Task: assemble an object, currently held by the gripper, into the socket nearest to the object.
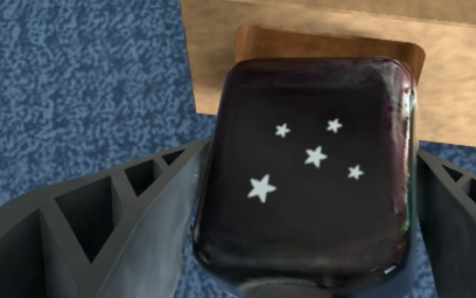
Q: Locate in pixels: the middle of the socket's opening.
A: (326, 66)
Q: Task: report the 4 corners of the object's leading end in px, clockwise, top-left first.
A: (226, 56), (410, 54), (417, 108), (252, 107)
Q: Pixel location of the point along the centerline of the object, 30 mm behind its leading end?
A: (306, 244)
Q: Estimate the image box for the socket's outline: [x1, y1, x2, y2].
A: [233, 21, 428, 107]
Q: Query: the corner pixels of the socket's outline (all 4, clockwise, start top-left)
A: (233, 21), (428, 44), (411, 107), (236, 86)
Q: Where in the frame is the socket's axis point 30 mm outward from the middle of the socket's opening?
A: (309, 214)
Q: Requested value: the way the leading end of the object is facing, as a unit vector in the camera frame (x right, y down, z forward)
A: [0.11, -0.81, 0.58]
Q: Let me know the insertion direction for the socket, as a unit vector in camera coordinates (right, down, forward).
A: [0.12, -0.74, 0.66]
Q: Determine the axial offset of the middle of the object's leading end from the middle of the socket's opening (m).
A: 0.004 m
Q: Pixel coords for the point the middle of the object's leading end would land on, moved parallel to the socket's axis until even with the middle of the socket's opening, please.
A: (326, 66)
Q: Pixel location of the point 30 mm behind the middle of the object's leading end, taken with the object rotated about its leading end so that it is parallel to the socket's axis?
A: (305, 237)
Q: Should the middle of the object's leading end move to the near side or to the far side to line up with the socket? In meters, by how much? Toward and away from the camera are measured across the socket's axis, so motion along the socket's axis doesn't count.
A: 0.000 m
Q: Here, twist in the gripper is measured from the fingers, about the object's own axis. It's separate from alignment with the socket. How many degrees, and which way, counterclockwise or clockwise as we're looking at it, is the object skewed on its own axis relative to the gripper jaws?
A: 12 degrees counterclockwise
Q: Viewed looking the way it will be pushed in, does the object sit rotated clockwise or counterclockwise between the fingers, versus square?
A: counterclockwise
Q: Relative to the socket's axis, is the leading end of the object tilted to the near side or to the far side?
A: near side
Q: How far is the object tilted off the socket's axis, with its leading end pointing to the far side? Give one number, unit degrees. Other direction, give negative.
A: -6
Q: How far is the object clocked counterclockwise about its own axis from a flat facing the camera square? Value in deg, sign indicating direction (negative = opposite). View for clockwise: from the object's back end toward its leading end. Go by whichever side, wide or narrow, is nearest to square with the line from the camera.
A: 13
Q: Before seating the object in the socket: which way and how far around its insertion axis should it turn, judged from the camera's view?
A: clockwise 13°
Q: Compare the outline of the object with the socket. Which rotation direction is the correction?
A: Clockwise
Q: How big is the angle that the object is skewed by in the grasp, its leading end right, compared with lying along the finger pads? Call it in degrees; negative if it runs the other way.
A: 4
